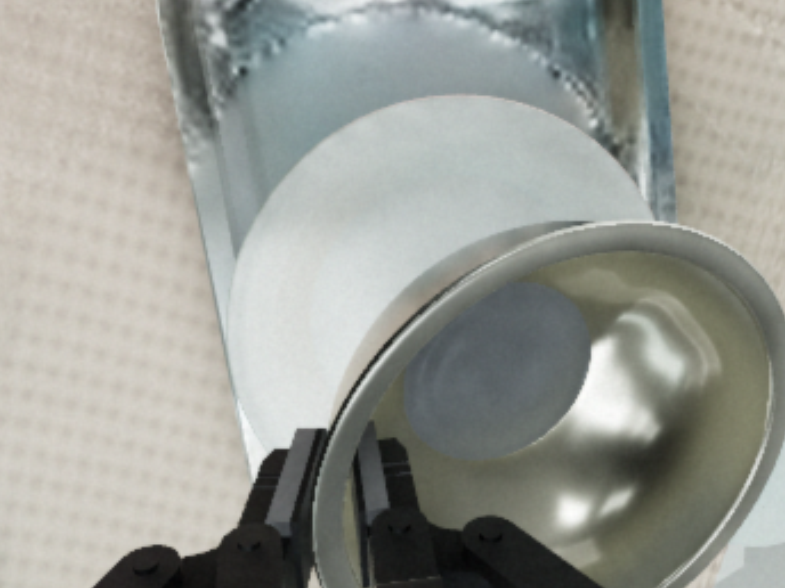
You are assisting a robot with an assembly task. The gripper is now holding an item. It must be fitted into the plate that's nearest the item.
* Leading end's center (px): (499, 373)
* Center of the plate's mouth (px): (467, 329)
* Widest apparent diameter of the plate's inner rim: 430 px
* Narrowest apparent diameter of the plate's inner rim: 405 px
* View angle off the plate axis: 18°
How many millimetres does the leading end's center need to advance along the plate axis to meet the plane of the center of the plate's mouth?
Can't tell exactly at this size: roughly 70 to 104 mm. A closer look would help.
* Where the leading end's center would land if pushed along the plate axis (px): (451, 314)
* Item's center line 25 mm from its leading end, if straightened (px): (521, 399)
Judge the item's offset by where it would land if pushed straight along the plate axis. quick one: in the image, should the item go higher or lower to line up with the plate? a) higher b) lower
b
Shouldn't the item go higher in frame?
No
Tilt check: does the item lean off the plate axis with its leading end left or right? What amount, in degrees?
Left, 9°
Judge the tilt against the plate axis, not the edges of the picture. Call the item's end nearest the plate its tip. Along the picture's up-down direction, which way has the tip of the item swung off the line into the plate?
Upward
